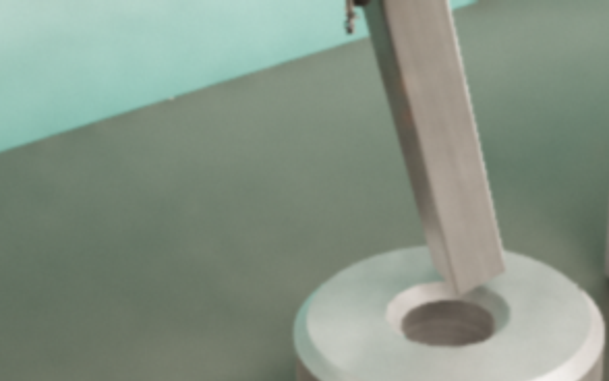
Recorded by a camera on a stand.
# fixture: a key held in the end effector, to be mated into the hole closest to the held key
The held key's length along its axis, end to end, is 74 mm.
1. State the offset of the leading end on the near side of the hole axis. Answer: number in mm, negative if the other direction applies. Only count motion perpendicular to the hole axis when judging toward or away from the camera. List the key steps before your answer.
Leading end at [470, 269], hole at [448, 312]
Gap along the axis ≈ 6.0 mm
Pushed straight in, it lands at [469, 306]
Its miss has a component of 6.5 px to the far side
Scale that way ≈ 3.69 px/mm
Offset = 6.5 / 3.69 = 1.8 mm
=> -1.8
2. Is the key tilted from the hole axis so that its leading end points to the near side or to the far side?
Far side
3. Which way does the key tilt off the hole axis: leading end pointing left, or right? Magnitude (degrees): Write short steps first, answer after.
Leading end at [470, 269]
30 mm back along its center line: [428, 102]
If it were straight, that would be at [471, 64]
The difference has a component of 42.6 px left
At about 8.03 px/mm, that's 42.6 / 8.03 = 5.3 mm
Its rear end leans asin(5.3 / 30) = 10° that way, so its leading end points right
=> 10° right
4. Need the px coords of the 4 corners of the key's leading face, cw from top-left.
[432, 265], [481, 240], [508, 273], [458, 299]
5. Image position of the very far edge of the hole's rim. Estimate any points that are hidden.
[448, 283]
